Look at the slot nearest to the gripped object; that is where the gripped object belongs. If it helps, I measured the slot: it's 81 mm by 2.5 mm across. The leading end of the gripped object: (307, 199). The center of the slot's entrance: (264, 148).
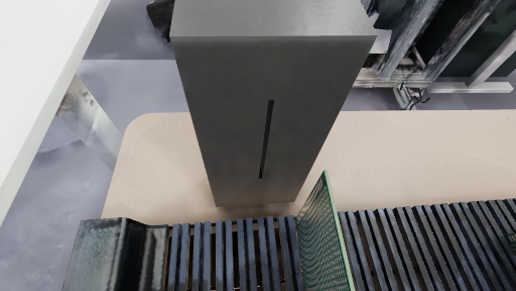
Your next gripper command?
Shift the gripped object 20.4 mm left and 27.7 mm toward the camera. Then slide it straight in.

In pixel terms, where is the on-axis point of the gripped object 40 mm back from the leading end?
(320, 272)

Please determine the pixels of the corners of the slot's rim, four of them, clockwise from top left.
(268, 100), (274, 100), (262, 178), (258, 178)

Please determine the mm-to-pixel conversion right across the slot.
1.7

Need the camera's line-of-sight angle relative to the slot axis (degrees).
59°

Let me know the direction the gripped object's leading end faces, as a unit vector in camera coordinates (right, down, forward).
[-0.06, -0.84, 0.53]

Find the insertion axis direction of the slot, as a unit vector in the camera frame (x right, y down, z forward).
[-0.08, -0.85, 0.53]

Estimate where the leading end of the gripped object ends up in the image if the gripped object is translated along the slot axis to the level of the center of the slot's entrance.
(301, 164)

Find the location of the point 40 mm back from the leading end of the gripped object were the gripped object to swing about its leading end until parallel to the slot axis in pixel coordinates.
(321, 272)
